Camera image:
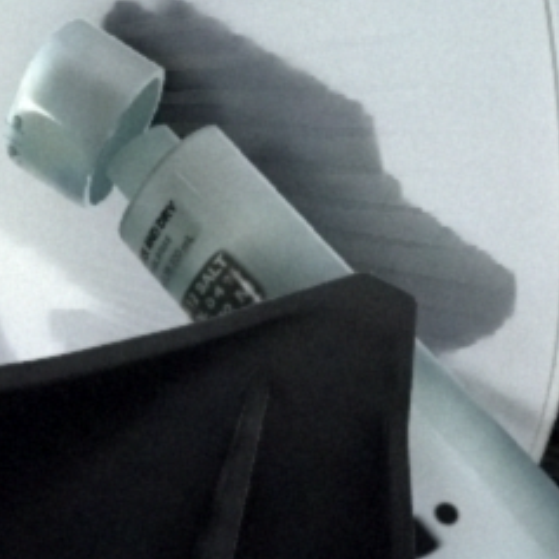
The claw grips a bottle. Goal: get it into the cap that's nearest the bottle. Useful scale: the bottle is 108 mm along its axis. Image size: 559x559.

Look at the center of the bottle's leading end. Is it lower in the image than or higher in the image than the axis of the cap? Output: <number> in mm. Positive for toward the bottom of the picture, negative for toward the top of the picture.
-0.4
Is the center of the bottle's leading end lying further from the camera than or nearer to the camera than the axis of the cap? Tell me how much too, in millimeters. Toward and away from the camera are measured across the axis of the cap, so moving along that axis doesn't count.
Can't tell exactly from this view: probably between 9.0 mm nearer and 2.0 mm further. I'd look again from closer, or from another side.
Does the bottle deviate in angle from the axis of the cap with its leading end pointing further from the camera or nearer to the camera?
Further
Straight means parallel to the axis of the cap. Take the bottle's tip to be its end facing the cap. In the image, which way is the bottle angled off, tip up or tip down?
Tip up
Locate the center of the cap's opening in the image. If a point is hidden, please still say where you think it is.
(123, 144)
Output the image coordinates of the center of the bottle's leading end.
(138, 152)
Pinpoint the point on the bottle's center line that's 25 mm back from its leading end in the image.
(207, 229)
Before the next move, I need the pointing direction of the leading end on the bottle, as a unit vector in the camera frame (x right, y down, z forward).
[-0.67, -0.68, 0.30]
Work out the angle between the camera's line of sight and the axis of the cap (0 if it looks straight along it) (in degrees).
78 degrees
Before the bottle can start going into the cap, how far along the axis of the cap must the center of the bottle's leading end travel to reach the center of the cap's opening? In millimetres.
4.1 mm
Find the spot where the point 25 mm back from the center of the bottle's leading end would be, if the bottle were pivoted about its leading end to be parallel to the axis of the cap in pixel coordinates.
(228, 209)
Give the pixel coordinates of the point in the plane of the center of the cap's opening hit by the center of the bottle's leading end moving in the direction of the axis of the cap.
(124, 142)
